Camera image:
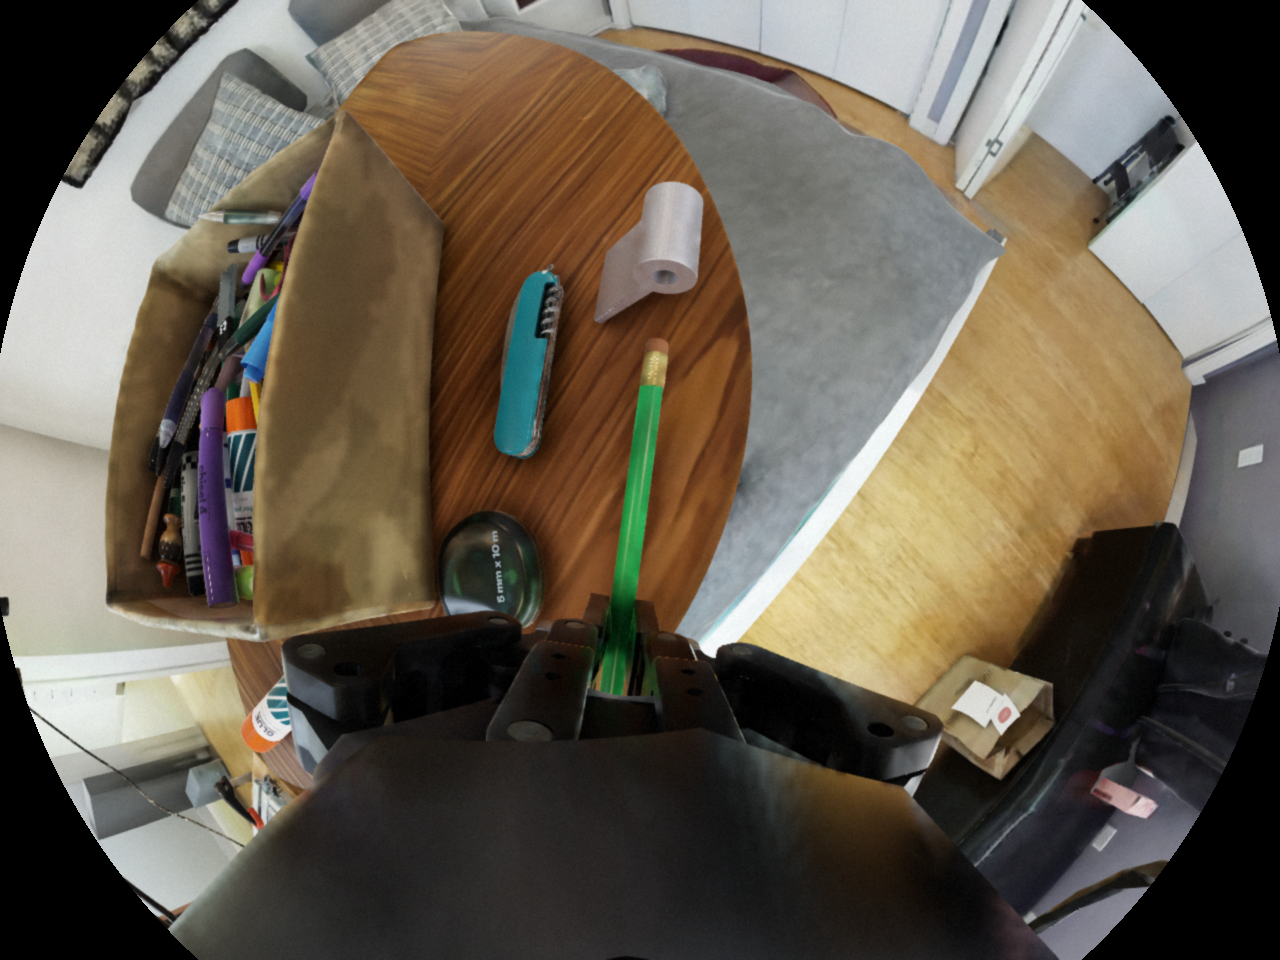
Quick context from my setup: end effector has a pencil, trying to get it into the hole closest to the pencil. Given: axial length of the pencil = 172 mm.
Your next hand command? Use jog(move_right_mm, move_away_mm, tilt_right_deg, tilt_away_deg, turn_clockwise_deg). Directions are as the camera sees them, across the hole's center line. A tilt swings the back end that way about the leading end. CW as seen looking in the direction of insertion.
jog(-0.3, -3.7, 0, -1, 0)
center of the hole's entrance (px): (664, 277)
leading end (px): (657, 341)
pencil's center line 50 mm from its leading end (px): (640, 472)
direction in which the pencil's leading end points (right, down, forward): [0.13, -0.99, 0.11]
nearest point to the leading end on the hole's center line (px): (657, 336)
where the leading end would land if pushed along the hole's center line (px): (665, 282)
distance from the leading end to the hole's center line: 3.7 mm
